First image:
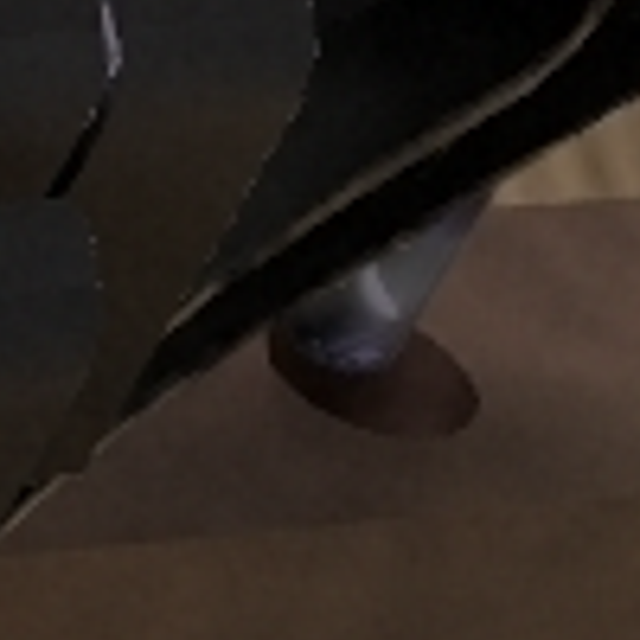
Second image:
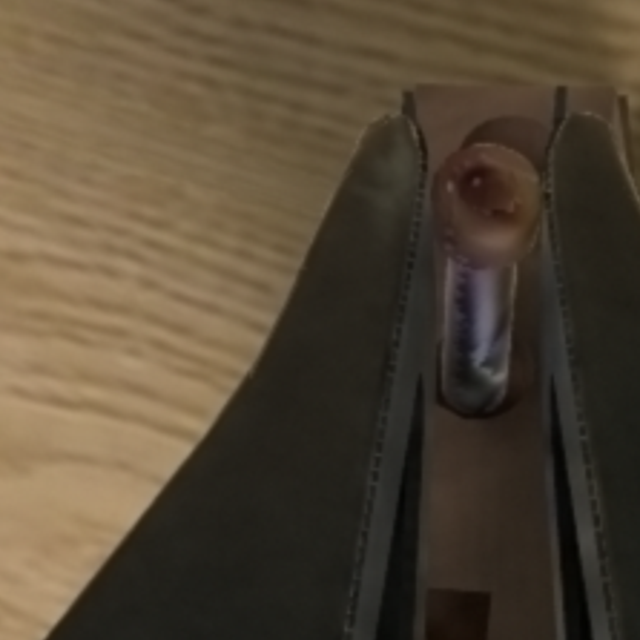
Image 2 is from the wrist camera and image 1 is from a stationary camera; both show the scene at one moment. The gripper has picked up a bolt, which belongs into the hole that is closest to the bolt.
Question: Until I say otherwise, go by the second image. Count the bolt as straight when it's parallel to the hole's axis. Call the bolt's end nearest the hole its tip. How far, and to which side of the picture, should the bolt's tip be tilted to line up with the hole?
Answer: 9.0° to the right
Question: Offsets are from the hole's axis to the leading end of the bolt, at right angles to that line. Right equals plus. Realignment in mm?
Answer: 0.8 mm
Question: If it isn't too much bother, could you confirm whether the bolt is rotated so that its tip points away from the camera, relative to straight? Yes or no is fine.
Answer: Yes
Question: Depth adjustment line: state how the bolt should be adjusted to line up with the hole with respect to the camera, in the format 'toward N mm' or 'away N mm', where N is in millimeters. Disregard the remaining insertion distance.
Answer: away 3.0 mm
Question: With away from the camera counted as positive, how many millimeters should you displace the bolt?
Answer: 3.0 mm
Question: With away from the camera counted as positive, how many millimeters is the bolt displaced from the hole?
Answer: -3.0 mm
